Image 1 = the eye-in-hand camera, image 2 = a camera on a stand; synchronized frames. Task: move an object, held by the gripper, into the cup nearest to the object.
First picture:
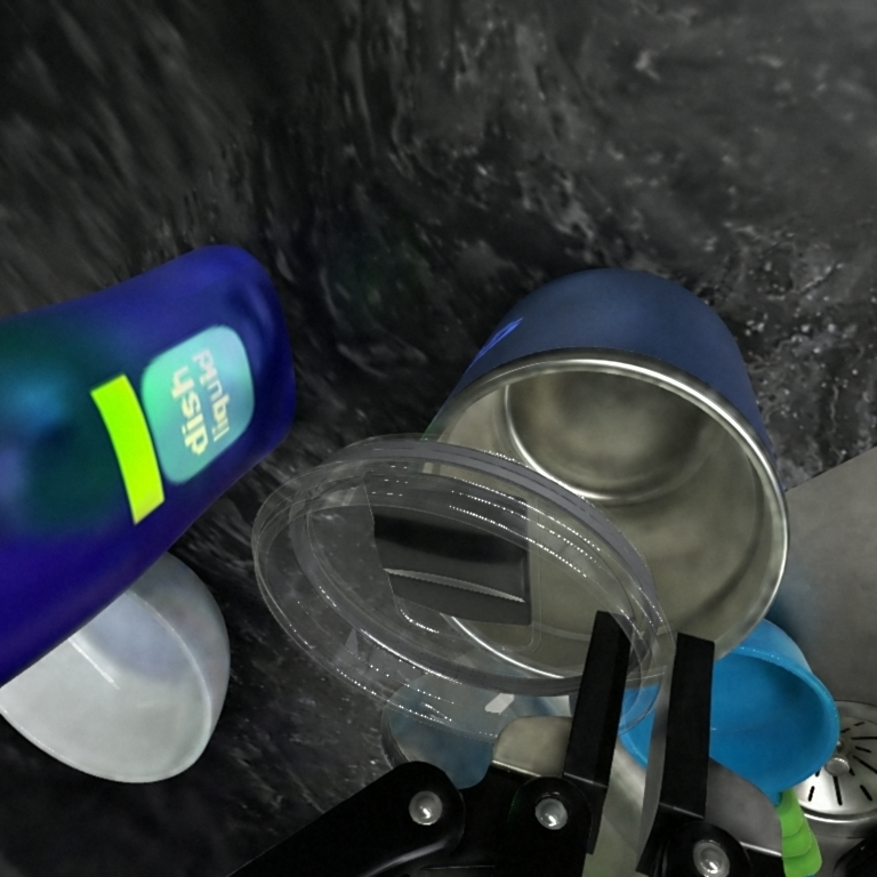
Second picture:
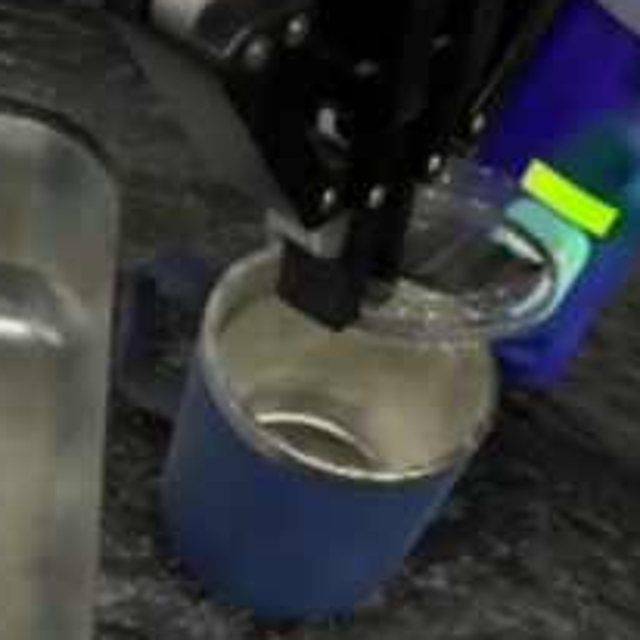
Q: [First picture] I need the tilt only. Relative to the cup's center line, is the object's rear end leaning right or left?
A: Left
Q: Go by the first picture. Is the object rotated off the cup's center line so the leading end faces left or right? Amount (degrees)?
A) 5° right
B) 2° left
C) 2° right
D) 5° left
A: C
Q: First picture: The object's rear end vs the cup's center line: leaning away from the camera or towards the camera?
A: Away
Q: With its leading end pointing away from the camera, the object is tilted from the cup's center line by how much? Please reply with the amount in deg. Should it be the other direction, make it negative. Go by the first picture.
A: -20
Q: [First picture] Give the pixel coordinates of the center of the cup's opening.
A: (583, 540)
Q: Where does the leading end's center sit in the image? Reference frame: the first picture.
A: (469, 567)
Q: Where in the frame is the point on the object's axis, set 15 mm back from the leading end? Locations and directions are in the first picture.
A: (447, 624)
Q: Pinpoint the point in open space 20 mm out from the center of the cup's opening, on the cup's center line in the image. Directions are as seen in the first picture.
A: (574, 589)
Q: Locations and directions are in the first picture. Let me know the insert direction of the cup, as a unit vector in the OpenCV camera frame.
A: [0.25, -0.40, 0.88]
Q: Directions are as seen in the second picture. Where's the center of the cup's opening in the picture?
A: (360, 350)
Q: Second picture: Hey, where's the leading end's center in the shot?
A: (421, 273)
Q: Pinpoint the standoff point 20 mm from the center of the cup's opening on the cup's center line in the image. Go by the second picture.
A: (380, 307)
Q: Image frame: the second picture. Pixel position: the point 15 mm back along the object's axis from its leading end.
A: (425, 228)
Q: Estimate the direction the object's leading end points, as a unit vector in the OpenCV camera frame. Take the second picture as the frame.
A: [-0.16, 0.76, 0.64]
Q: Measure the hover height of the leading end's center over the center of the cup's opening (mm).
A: 18 mm
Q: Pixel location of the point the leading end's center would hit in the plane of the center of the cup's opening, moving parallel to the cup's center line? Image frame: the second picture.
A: (403, 311)
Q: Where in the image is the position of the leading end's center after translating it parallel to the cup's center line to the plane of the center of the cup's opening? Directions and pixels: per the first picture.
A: (485, 526)
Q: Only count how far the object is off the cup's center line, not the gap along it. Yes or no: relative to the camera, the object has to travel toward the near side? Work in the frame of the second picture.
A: Yes
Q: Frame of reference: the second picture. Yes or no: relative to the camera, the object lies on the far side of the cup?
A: Yes
